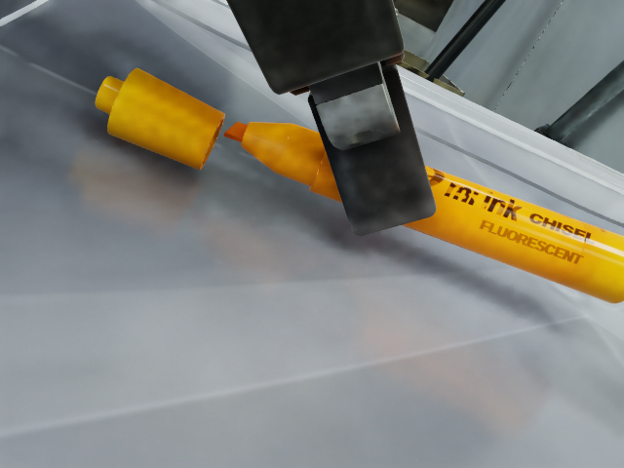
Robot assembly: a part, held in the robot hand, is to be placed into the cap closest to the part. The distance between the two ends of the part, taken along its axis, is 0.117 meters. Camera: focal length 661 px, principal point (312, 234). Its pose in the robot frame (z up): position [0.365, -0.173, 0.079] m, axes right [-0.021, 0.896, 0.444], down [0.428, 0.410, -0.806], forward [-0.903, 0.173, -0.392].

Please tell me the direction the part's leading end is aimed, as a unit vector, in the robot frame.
[-0.05, -0.99, -0.12]

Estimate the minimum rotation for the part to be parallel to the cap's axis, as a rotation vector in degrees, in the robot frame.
[-5, 0, 0]

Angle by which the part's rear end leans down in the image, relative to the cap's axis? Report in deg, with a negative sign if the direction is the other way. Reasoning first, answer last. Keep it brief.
Leading end at (226, 129)
50 mm back along its center line: (402, 193)
If it were straight, that would be at (395, 207)
The difference has a component of 15.7 px up in the image
At about 3.72 px/mm, that's 15.7 / 3.72 = 4.2 mm
Its rear end leans asin(4.2 / 50) = 5° that way, so its leading end points down in the image
Answer: -5

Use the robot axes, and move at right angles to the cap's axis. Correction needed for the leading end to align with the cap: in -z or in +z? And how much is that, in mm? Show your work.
Move down in the image ≈ 4.6 mm, along [0.33, 0.01, -0.94]
Move away from the camera ≈ -3.0 mm, along [-0.94, 0.05, -0.33]
z: 4.6 × -0.94 + -3.0 × -0.33 = -3.3 mm
Answer: -z, 3.3 mm
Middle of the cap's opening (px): (212, 142)
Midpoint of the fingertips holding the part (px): (391, 201)
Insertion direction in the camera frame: [-0.90, -0.41, -0.12]
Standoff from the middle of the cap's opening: 1.6 mm
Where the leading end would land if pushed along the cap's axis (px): (220, 126)
